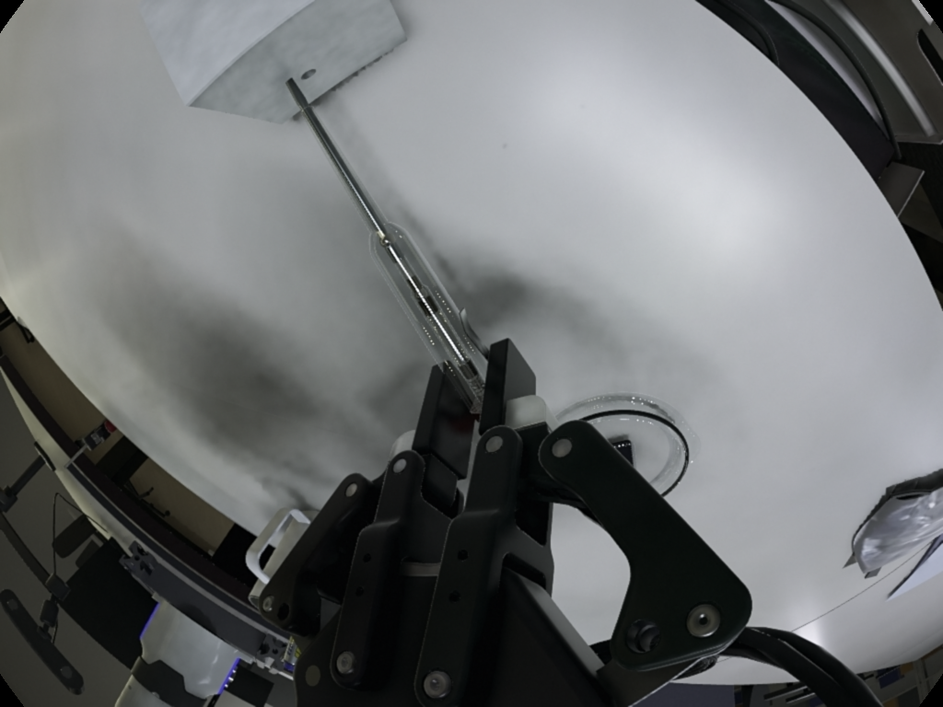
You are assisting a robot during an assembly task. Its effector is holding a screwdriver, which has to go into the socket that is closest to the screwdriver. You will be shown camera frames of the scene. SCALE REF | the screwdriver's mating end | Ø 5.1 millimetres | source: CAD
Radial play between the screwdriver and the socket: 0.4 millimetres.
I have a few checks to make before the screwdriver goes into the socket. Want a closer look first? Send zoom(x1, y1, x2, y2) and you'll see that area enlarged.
zoom(230, 60, 330, 160)
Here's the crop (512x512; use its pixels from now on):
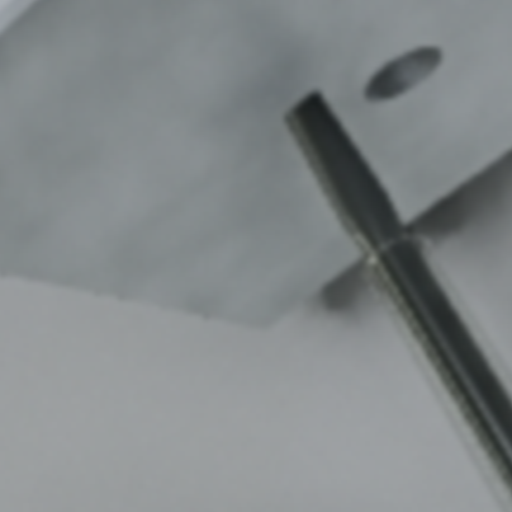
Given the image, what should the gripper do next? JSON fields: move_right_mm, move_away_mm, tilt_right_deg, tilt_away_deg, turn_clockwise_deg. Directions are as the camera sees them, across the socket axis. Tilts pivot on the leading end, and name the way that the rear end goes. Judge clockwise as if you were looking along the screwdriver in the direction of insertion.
{"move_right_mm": 6.6, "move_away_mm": 6.2, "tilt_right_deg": 0, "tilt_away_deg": 2, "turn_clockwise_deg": 0}
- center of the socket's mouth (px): [403, 74]
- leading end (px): [300, 103]
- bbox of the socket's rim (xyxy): [364, 46, 441, 101]
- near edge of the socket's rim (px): [394, 58]
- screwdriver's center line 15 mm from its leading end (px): [403, 271]
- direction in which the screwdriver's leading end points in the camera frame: [-0.49, -0.80, -0.35]
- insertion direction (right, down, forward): [-0.49, -0.79, -0.37]
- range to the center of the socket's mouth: 14.8 cm
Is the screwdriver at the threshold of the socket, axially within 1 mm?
yes
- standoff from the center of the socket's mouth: 0.7 mm
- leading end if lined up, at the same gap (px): [407, 81]
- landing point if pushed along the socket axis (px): [295, 96]
